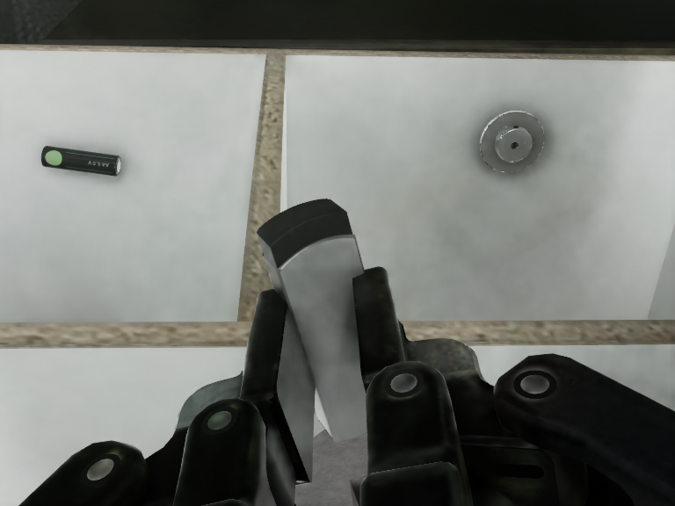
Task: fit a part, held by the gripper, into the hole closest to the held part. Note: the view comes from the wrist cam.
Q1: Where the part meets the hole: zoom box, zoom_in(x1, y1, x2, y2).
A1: zoom_in(200, 96, 610, 506)
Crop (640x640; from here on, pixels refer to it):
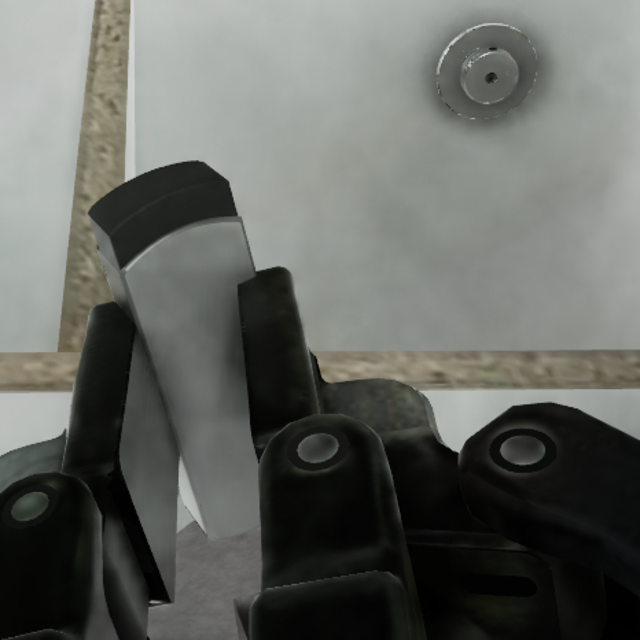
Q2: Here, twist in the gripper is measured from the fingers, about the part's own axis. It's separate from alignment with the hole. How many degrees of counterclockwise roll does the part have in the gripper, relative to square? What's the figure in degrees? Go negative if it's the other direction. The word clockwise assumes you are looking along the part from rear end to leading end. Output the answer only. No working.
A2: 24
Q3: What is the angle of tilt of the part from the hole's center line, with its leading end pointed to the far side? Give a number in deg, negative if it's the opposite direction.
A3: -1
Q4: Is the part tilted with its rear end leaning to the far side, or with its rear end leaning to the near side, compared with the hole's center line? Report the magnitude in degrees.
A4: Far side, 1°
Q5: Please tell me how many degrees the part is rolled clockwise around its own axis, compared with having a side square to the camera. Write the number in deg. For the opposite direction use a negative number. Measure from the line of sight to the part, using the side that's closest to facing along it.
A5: -15
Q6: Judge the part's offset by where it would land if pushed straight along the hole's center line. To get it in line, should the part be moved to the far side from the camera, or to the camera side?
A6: To the far side from the camera, 2 mm.
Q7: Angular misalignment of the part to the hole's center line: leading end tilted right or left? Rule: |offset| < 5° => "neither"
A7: neither
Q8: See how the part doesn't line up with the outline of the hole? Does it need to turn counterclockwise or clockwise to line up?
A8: clockwise
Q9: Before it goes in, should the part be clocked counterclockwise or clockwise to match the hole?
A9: clockwise
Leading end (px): (252, 507)
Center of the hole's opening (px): (296, 610)
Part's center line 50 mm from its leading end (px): (164, 220)
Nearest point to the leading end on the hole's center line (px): (259, 495)
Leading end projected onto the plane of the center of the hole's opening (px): (289, 623)
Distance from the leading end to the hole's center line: 3 mm
